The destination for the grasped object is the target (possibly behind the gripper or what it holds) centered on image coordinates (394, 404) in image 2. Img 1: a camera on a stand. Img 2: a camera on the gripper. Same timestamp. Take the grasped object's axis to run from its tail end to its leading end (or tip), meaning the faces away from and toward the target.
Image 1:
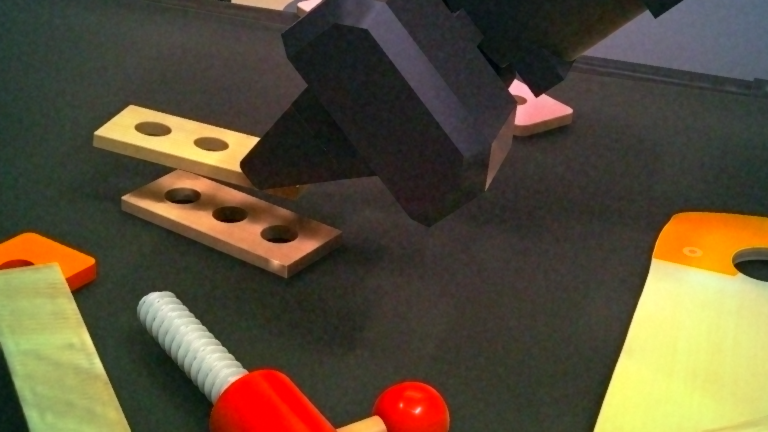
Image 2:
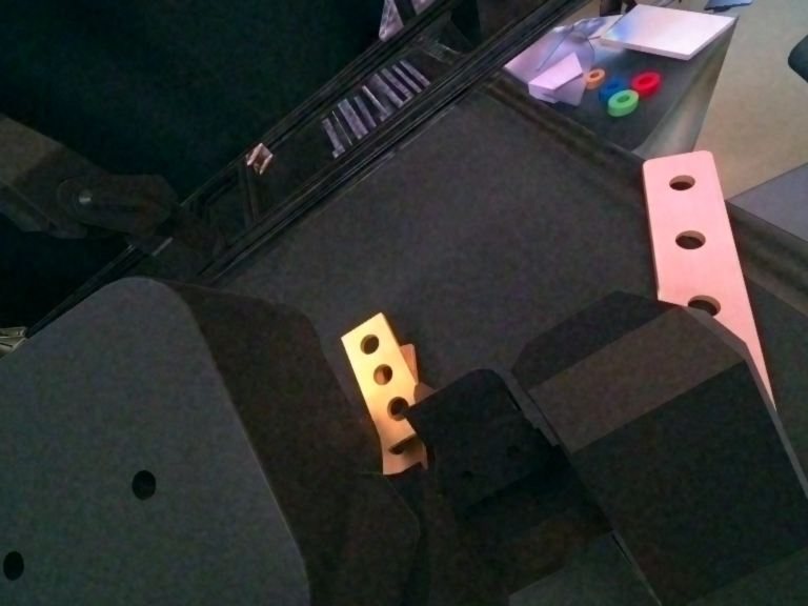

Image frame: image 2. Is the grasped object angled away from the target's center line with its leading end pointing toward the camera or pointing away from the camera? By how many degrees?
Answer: away, 6°
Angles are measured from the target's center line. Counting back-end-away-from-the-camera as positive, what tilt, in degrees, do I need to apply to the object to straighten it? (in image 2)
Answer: 6 degrees
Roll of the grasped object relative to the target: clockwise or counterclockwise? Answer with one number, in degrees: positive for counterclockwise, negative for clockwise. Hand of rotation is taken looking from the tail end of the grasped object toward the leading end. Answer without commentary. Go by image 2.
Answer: 19
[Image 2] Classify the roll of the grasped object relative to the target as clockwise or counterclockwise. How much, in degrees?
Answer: counterclockwise, 19°
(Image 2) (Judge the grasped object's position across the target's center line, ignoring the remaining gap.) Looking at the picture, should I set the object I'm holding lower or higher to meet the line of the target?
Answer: lower
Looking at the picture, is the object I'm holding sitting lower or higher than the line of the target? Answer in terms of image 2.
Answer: higher
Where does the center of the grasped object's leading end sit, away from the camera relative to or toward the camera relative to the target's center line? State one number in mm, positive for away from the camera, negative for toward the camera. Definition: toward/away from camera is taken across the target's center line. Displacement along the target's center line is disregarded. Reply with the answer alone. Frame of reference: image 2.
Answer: 3.5
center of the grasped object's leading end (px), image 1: (209, 157)
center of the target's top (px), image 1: (230, 214)
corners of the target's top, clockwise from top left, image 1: (118, 197), (179, 167), (345, 231), (287, 266)
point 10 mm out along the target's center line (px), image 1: (230, 186)
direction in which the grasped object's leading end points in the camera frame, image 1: [-0.15, 0.89, 0.43]
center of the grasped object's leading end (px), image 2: (385, 376)
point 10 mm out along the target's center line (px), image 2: (386, 401)
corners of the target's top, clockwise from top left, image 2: (370, 354), (411, 342), (425, 469), (374, 476)
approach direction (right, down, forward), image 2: [0.44, 0.44, 0.79]
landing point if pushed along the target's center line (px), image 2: (398, 383)
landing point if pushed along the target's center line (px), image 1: (209, 199)
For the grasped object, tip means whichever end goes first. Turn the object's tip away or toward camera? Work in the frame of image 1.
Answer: away
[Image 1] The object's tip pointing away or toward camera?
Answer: toward
